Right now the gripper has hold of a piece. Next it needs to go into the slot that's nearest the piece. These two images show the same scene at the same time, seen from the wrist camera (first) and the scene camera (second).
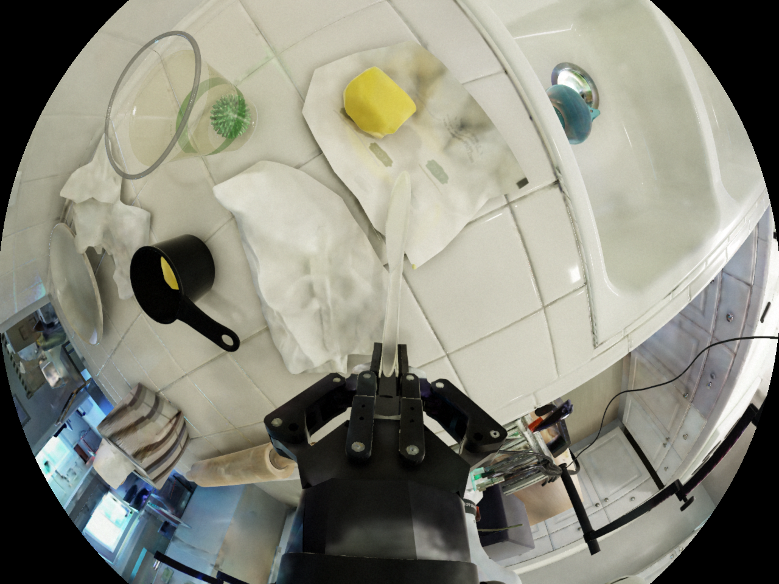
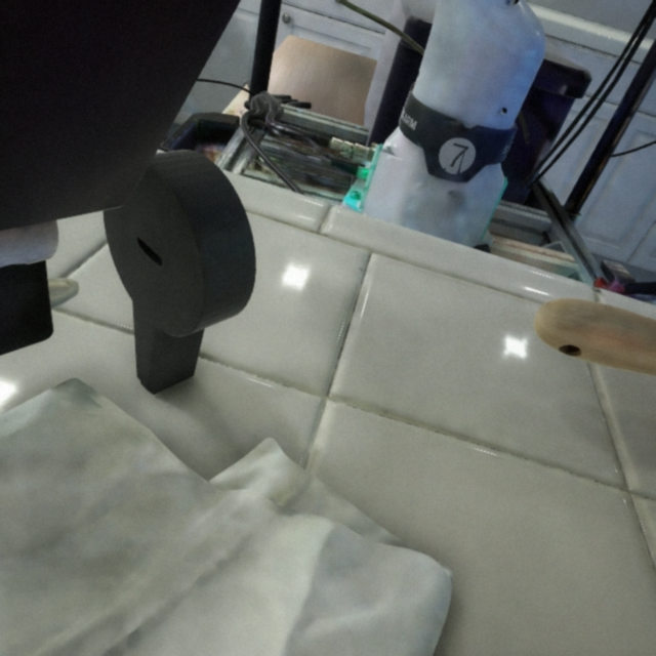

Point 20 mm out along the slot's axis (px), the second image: (73, 272)
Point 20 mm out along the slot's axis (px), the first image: (387, 379)
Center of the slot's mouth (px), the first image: (386, 396)
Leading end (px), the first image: (387, 376)
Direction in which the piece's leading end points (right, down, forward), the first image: [-0.07, 0.93, 0.35]
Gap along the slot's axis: 19.1 mm
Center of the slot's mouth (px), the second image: (149, 252)
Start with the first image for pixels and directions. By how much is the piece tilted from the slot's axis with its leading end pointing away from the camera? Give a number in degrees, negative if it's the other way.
-1.4
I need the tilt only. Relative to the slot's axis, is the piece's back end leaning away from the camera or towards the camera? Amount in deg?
Away, 1.4°
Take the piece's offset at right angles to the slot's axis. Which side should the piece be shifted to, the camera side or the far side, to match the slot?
The camera side, 4.0 mm.
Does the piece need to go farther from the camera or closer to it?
Closer to the camera, by 4.0 mm.
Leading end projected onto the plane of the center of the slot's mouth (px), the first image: (386, 393)
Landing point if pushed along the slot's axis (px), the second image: (149, 264)
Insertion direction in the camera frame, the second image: [0.67, -0.33, 0.66]
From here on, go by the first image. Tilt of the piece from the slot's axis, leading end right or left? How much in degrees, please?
Left, 0.7°
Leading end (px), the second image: (78, 285)
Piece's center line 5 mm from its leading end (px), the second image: (57, 291)
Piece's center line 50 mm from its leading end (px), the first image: (391, 323)
